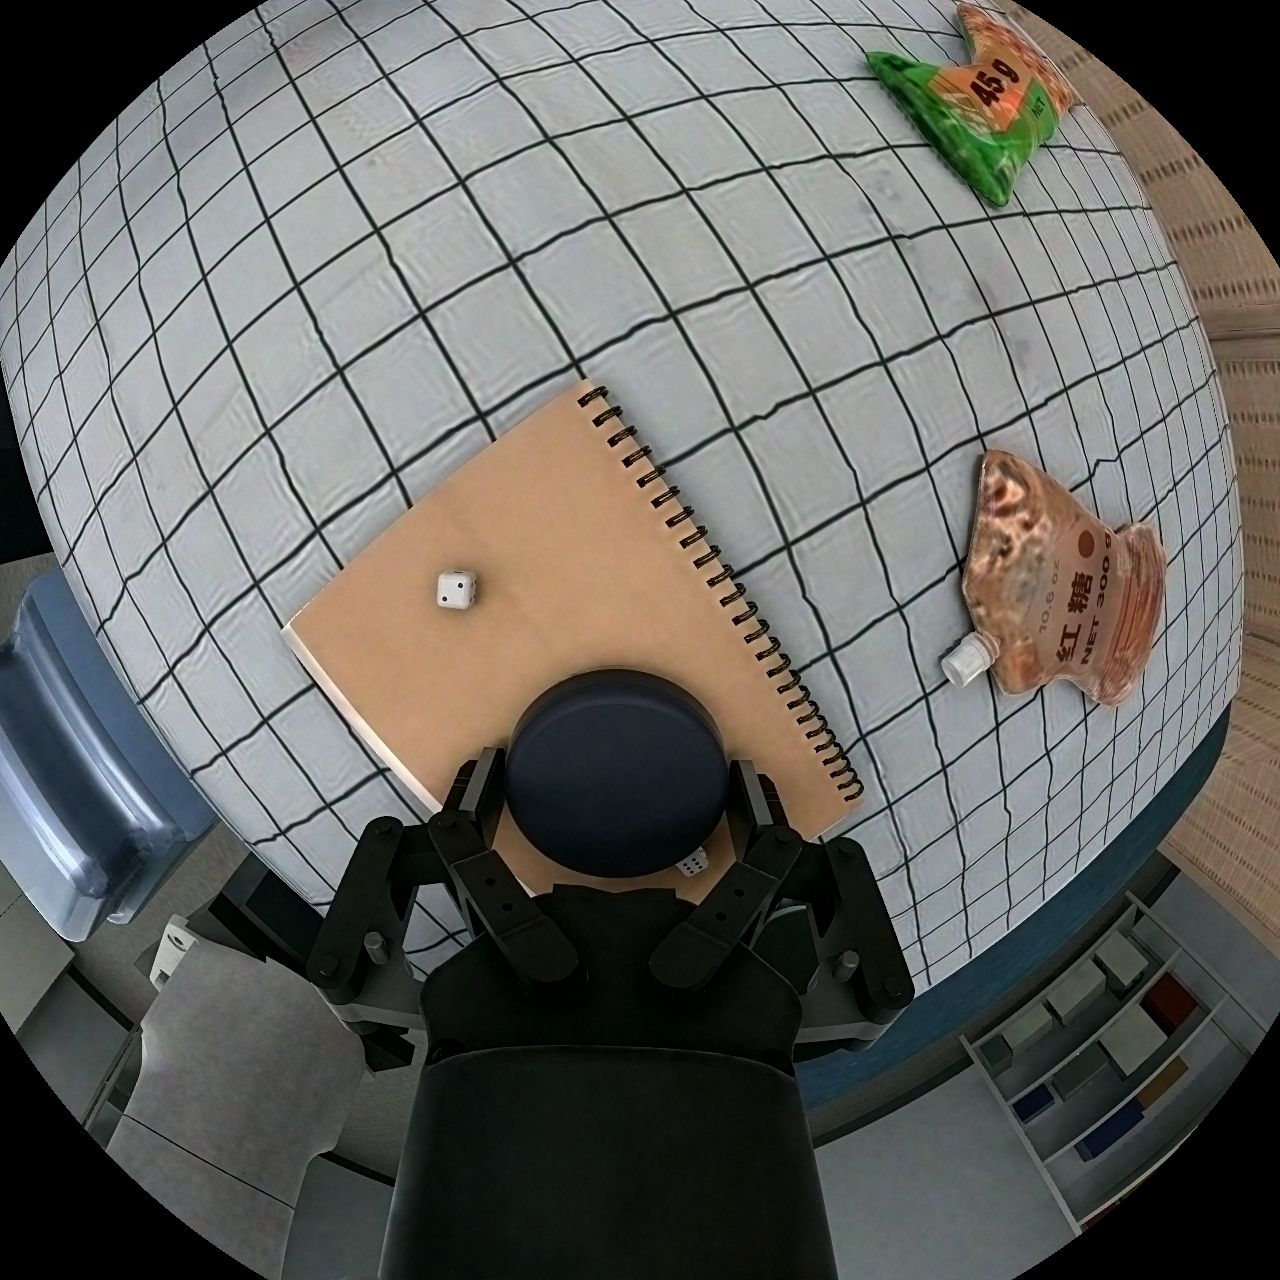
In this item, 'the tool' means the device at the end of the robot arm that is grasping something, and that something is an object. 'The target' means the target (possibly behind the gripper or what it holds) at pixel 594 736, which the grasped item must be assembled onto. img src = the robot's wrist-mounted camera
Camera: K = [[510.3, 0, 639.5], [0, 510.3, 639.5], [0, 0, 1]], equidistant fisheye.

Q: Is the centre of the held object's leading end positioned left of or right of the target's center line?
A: Right
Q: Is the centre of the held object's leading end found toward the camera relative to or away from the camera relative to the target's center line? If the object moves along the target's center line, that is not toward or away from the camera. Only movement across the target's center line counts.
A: Away
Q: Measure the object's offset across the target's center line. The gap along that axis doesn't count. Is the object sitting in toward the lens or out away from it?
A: out
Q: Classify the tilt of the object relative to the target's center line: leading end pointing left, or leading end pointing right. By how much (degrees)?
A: Right, 4°
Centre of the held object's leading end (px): x=616, y=773
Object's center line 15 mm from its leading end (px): x=616, y=795
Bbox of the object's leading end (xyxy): [507, 668, 726, 857]
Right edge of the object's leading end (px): x=726, y=766
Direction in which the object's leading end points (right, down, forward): [-0.03, -0.27, 0.96]
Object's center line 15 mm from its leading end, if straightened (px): x=619, y=795
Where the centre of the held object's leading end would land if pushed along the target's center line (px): x=615, y=763
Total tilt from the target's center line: 4°
